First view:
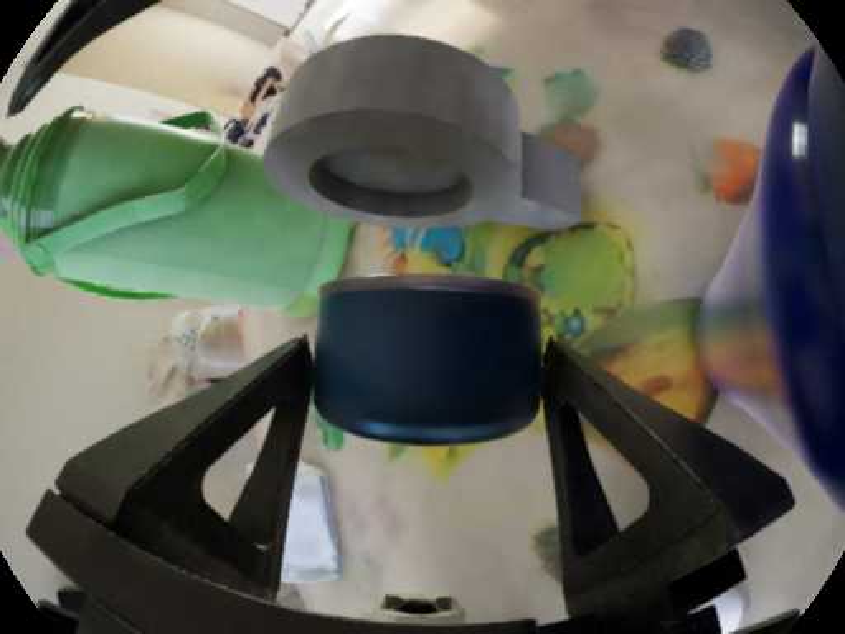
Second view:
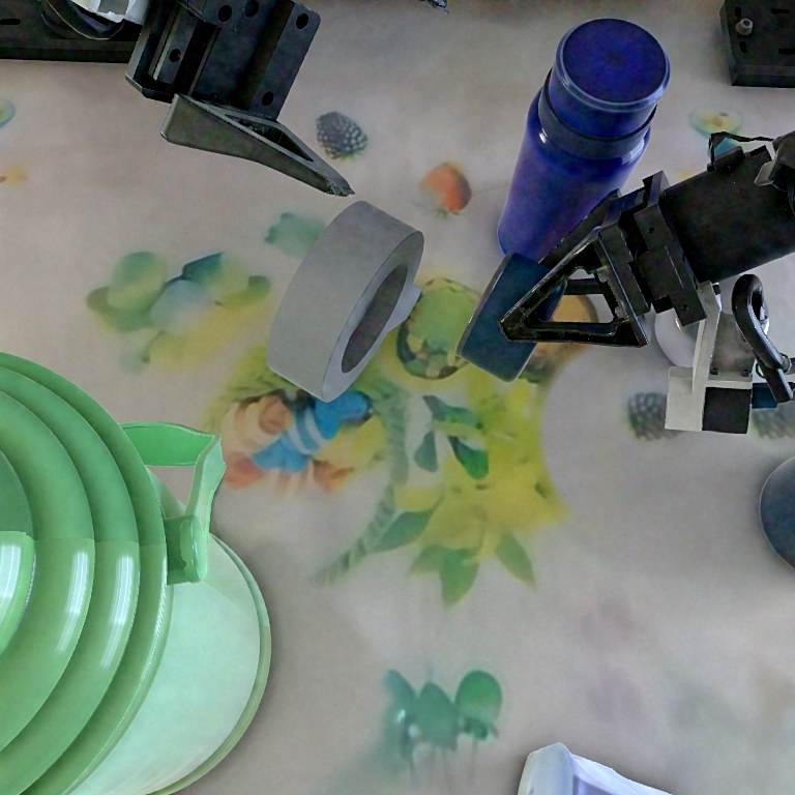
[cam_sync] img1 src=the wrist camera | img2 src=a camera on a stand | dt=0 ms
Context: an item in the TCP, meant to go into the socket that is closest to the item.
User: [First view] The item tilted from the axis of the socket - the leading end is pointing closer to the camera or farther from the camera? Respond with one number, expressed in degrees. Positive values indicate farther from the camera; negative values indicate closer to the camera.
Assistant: 0
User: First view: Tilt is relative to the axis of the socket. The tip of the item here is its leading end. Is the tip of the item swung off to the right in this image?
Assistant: No.
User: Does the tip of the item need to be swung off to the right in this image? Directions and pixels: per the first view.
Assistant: Yes.
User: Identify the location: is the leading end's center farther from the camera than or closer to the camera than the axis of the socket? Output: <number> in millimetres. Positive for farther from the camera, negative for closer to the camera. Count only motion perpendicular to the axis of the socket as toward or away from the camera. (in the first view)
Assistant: -36.1
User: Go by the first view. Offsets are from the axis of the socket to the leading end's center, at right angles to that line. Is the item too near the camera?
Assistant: Yes
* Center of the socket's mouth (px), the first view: (389, 189)
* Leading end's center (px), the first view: (430, 293)
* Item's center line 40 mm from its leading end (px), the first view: (426, 416)
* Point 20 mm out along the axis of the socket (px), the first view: (384, 229)
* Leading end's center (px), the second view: (482, 302)
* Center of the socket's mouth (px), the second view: (374, 318)
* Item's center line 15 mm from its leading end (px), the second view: (504, 313)
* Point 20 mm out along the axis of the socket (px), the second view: (403, 335)
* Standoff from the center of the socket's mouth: 50.5 mm
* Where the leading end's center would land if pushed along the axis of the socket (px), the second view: (409, 261)
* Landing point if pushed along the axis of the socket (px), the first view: (442, 154)
